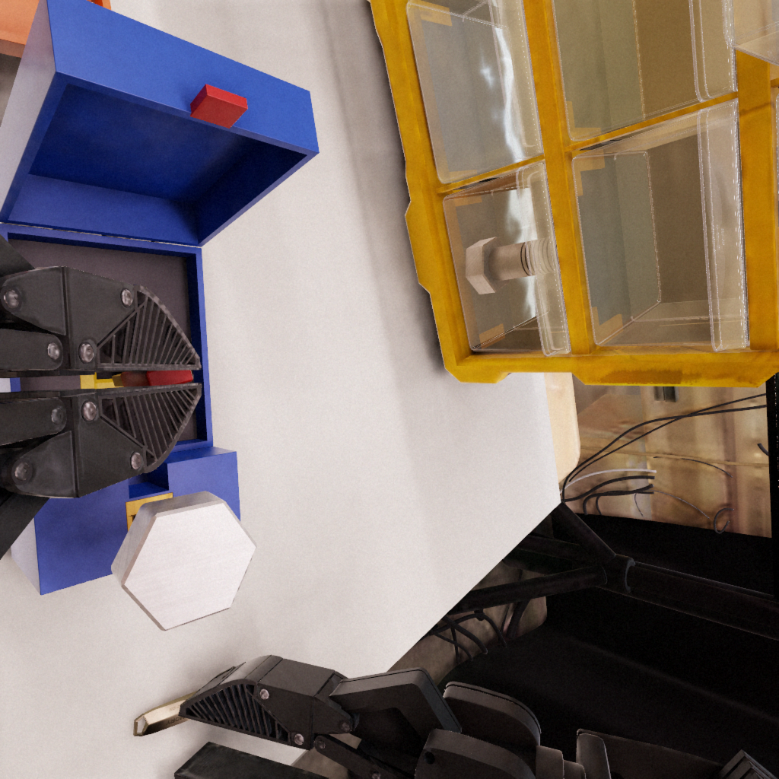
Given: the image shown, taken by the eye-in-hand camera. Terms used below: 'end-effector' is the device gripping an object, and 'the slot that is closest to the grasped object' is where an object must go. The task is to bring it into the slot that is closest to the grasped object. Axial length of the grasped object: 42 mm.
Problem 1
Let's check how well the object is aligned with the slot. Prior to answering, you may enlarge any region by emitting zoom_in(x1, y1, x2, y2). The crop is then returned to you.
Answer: zoom_in(70, 320, 180, 430)
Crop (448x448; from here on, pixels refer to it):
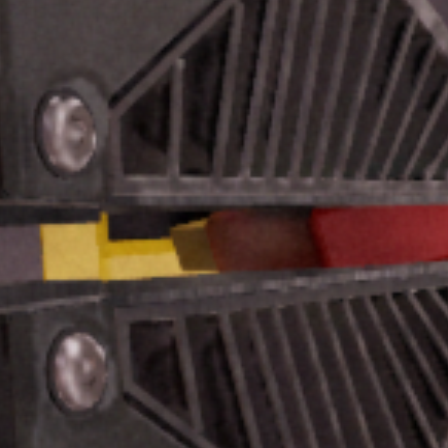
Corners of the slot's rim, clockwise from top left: x=98, y=176, x=249, y=171, x=254, y=243, x=103, y=251

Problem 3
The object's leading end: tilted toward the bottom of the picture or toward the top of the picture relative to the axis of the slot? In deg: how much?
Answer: Down, 1.0°
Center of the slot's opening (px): x=178, y=210

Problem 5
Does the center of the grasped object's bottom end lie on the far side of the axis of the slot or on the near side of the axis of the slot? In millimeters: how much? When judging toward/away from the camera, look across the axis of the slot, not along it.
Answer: Far side, 0.2 mm
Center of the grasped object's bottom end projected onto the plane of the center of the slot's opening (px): x=180, y=233
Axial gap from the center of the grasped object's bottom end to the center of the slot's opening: 15.8 mm
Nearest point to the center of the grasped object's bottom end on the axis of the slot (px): x=230, y=210
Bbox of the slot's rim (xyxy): [98, 171, 254, 251]
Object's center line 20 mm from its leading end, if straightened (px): x=307, y=236
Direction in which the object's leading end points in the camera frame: [-0.72, -0.01, 0.70]

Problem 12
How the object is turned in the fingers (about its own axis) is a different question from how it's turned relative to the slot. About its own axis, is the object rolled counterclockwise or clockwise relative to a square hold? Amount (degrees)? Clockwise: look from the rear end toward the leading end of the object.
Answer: Counterclockwise, 12.9°

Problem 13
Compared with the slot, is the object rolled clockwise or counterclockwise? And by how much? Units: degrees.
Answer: Counterclockwise, 12.1°
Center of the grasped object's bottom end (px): x=232, y=234
